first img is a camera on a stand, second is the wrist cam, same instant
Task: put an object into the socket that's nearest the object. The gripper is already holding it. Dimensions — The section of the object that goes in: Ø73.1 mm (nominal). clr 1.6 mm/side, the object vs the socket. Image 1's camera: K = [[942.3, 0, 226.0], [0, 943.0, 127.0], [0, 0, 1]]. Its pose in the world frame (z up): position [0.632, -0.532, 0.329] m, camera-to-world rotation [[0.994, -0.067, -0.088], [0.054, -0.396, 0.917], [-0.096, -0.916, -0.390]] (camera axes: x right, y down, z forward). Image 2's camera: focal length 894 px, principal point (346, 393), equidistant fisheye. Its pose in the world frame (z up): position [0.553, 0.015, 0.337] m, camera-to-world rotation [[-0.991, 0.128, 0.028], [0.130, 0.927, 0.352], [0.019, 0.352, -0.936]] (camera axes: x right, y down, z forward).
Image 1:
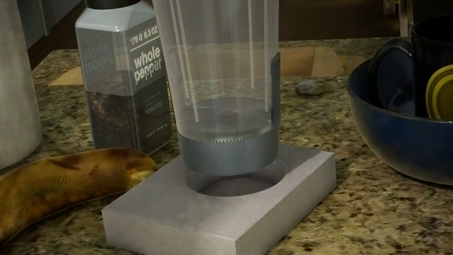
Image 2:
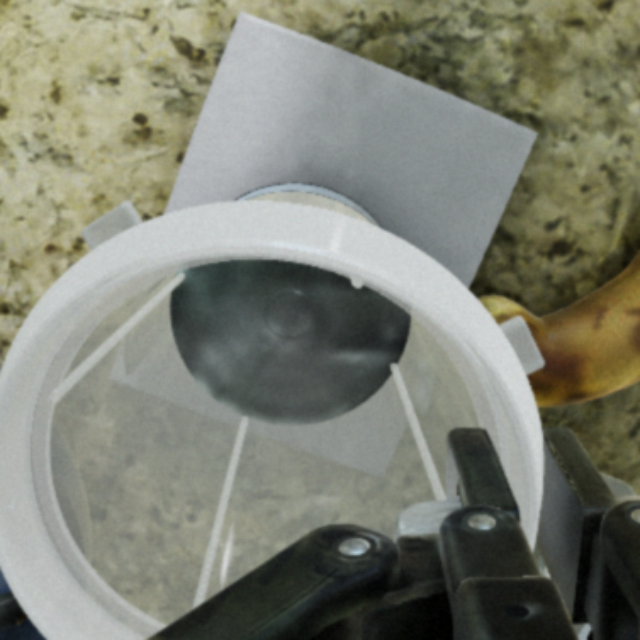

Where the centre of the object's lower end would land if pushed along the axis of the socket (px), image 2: (296, 276)
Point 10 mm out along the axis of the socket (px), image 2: (292, 296)
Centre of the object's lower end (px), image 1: (230, 155)
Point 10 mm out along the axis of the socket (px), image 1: (233, 160)
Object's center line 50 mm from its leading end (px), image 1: (224, 90)
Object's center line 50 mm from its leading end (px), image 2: (287, 331)
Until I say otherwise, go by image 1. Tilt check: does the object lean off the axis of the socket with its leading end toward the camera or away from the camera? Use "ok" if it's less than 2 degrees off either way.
ok
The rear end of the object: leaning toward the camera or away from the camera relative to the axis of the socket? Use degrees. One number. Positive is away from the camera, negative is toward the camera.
1
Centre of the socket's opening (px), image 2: (293, 289)
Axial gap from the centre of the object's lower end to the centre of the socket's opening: 15.8 mm
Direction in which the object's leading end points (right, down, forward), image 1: [0.09, 0.92, 0.38]
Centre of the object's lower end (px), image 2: (294, 287)
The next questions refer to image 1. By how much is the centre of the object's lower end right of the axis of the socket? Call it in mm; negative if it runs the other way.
-1.8
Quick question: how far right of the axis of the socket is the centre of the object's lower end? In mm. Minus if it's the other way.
-1.8
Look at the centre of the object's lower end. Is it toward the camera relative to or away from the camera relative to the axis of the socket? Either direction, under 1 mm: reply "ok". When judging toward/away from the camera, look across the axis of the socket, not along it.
Toward
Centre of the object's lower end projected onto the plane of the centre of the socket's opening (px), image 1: (233, 175)
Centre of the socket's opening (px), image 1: (235, 172)
